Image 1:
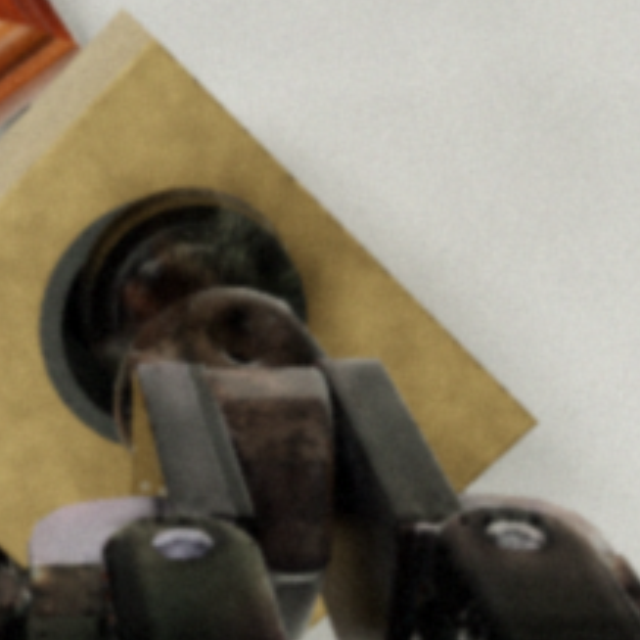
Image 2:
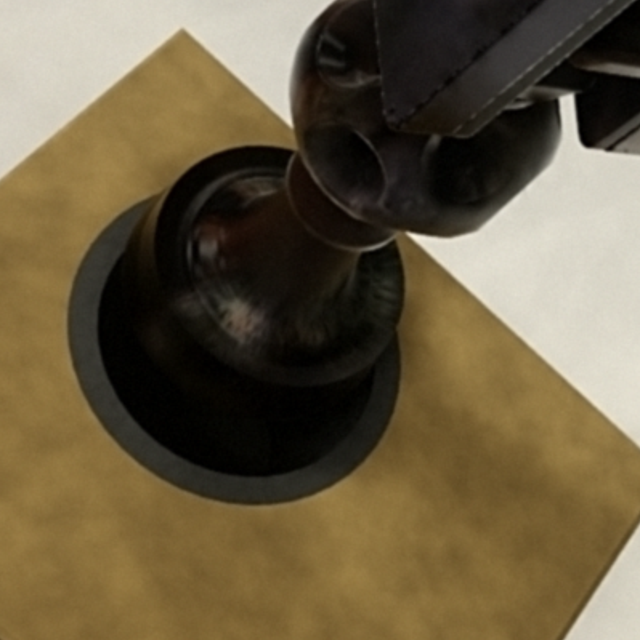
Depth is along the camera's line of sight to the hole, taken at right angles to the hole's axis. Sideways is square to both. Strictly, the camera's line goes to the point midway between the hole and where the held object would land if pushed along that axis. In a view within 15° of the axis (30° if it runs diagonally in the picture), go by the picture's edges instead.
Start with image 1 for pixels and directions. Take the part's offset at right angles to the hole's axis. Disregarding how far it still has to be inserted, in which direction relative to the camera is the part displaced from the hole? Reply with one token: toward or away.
toward

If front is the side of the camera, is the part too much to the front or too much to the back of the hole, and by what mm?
Too much to the front, 3.9 mm.

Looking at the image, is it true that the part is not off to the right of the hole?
No

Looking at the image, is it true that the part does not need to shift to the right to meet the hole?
Yes
